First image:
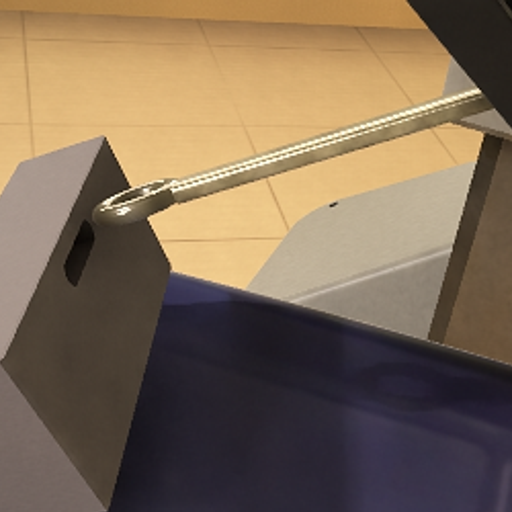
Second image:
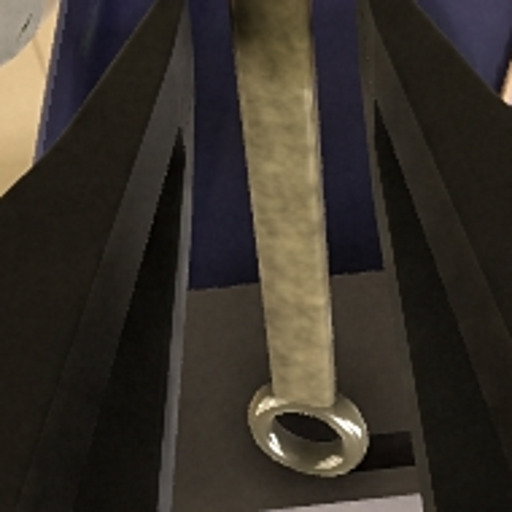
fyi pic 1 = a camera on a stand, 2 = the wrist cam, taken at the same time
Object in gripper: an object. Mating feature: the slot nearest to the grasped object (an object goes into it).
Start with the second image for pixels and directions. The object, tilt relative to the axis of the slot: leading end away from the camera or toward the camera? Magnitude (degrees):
Away, 1°
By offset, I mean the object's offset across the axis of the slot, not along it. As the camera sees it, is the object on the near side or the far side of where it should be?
the near side
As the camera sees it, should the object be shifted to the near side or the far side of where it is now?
the far side
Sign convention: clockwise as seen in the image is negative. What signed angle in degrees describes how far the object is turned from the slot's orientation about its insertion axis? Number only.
-14
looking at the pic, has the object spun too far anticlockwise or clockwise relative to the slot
clockwise
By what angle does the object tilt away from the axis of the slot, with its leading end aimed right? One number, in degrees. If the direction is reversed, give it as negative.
-1
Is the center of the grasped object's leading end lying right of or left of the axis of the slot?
Left
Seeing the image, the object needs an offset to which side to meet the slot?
The right
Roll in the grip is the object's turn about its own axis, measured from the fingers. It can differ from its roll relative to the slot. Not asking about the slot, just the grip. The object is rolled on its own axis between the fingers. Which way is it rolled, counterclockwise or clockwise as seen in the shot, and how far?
Clockwise, 15°
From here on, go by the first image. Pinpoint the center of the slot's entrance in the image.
(80, 252)
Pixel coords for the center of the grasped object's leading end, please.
(96, 215)
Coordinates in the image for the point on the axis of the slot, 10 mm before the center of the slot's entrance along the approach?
(128, 237)
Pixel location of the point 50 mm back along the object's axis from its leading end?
(345, 138)
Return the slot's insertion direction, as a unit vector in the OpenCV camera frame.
[-0.95, 0.23, 0.21]
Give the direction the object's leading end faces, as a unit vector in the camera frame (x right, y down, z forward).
[-0.95, 0.22, 0.23]
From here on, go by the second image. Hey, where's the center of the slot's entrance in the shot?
(367, 452)
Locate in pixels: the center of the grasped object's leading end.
(311, 464)
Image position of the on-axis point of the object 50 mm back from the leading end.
(290, 234)
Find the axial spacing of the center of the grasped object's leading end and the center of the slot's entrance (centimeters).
0.2 cm
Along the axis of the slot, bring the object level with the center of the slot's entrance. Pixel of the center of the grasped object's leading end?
(312, 474)
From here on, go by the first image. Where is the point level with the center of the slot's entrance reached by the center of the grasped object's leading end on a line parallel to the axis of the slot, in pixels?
(85, 218)
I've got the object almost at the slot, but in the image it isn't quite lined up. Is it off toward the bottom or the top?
top
